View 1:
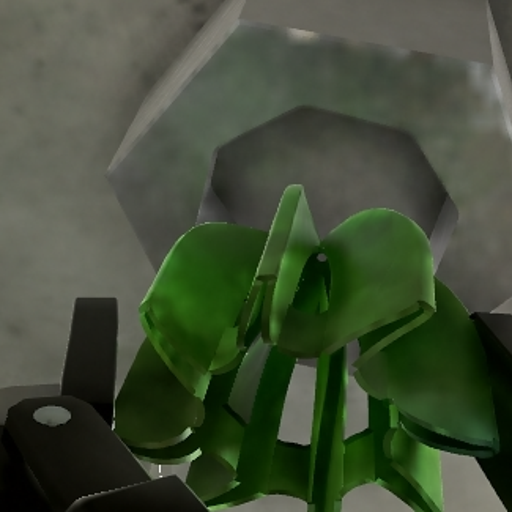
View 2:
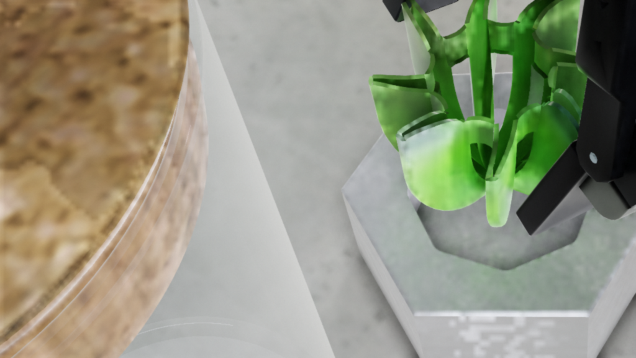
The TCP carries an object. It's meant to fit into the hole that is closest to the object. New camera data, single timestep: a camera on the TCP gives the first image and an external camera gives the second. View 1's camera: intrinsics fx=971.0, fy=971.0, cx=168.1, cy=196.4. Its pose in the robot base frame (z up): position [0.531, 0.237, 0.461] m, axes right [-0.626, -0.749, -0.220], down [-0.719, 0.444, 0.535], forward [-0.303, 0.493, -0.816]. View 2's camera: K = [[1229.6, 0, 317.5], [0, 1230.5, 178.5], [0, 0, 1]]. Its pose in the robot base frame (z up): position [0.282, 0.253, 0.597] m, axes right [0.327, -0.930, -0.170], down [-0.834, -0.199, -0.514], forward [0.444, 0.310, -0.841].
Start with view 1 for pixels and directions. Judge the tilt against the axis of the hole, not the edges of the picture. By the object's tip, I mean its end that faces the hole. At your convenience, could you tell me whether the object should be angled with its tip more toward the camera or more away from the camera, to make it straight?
Toward
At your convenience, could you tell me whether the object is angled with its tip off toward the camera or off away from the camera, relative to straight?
Away
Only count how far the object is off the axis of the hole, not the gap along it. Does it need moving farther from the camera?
No.
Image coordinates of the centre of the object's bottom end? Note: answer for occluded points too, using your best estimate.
(321, 257)
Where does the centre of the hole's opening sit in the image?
(322, 221)
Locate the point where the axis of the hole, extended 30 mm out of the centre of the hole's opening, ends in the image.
(306, 317)
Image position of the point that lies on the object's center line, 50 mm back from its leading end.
(290, 439)
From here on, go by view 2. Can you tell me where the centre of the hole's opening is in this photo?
(501, 186)
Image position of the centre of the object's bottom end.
(494, 177)
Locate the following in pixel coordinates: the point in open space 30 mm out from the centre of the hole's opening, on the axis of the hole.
(496, 127)
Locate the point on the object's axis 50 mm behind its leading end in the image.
(490, 63)
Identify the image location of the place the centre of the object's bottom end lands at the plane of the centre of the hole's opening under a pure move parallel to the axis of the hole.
(495, 193)
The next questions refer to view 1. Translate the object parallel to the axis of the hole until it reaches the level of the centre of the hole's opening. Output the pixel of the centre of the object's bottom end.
(325, 232)
